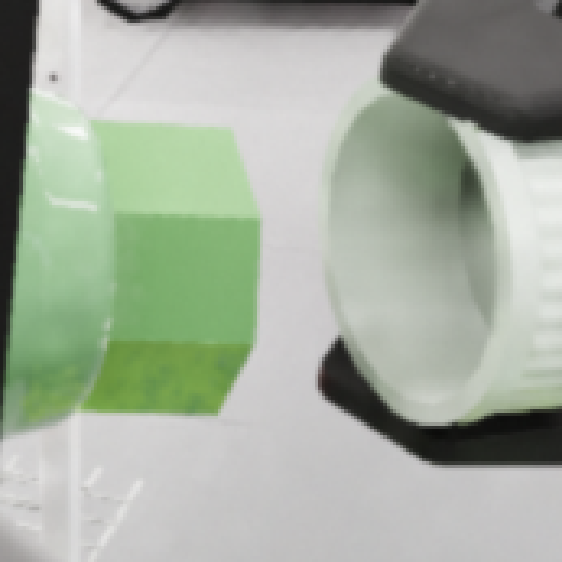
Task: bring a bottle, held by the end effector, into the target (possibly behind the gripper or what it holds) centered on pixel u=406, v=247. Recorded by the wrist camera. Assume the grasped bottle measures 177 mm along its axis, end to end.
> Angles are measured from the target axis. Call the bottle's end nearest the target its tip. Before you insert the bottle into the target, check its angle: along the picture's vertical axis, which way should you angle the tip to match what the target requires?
Up
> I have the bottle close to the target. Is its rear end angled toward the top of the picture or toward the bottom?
Top
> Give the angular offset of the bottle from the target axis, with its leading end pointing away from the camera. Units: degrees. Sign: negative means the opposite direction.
-2
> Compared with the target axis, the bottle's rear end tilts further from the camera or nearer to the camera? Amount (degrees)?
2° further
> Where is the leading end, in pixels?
(202, 265)
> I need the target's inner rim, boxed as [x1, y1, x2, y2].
[330, 93, 500, 403]
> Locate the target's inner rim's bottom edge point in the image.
(428, 404)
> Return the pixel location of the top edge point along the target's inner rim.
(385, 93)
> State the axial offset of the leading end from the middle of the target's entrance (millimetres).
19.7
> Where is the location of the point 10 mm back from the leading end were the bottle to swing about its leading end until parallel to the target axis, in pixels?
(96, 274)
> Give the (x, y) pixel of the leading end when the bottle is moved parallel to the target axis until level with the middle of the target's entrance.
(403, 246)
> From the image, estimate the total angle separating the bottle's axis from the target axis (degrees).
7
